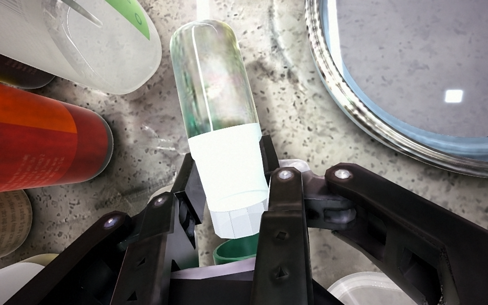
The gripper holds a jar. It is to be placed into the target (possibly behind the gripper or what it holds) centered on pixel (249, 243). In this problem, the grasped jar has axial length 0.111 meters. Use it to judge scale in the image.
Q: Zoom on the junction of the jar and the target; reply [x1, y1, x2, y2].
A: [90, 5, 390, 305]
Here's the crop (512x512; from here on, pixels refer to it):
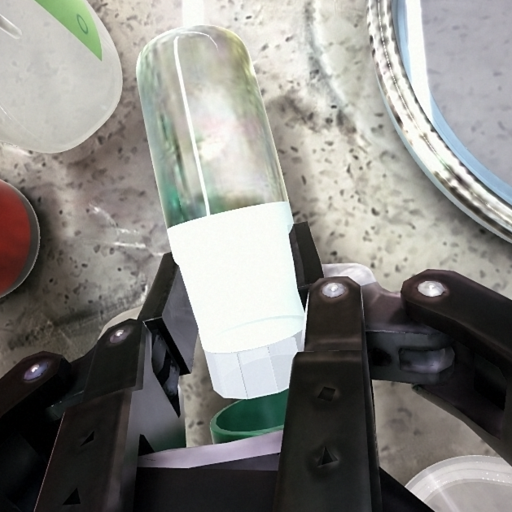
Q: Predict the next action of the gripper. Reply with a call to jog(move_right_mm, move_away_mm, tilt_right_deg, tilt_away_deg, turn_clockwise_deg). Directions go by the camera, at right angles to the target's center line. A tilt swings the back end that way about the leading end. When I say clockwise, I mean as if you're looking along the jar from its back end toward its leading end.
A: jog(-0.5, -3.4, 0, 9, 0)
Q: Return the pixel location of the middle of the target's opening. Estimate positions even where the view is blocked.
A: (271, 407)
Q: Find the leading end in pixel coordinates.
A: (265, 373)
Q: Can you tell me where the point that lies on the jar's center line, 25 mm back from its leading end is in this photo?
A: (248, 303)
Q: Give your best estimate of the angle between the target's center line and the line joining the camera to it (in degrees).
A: 74 degrees
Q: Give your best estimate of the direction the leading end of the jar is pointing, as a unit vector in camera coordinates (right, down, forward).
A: [0.23, 0.97, 0.04]
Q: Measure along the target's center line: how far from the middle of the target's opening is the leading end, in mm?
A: 10.4 mm
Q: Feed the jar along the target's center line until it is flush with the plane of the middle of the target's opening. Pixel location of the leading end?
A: (272, 403)
